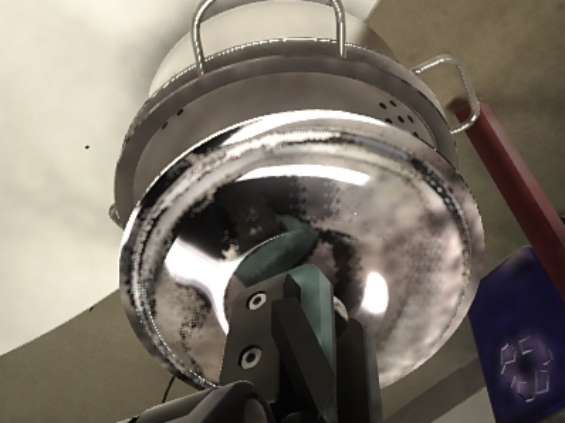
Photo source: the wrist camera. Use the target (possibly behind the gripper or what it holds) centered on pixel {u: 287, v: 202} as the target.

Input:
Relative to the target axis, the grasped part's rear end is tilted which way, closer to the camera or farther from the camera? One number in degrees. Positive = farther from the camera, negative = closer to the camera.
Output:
-15

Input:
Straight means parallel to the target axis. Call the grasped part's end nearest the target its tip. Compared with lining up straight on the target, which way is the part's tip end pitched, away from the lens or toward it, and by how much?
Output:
Away from the lens, 15°

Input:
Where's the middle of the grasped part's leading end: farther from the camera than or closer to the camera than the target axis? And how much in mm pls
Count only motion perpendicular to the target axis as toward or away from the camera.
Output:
5 mm farther

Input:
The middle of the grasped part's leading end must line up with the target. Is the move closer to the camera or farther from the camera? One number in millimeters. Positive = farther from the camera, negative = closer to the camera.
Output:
-5
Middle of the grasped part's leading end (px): (303, 277)
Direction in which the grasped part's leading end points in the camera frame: [-0.06, -0.42, 0.91]
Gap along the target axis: 24 mm
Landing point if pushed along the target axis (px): (293, 212)
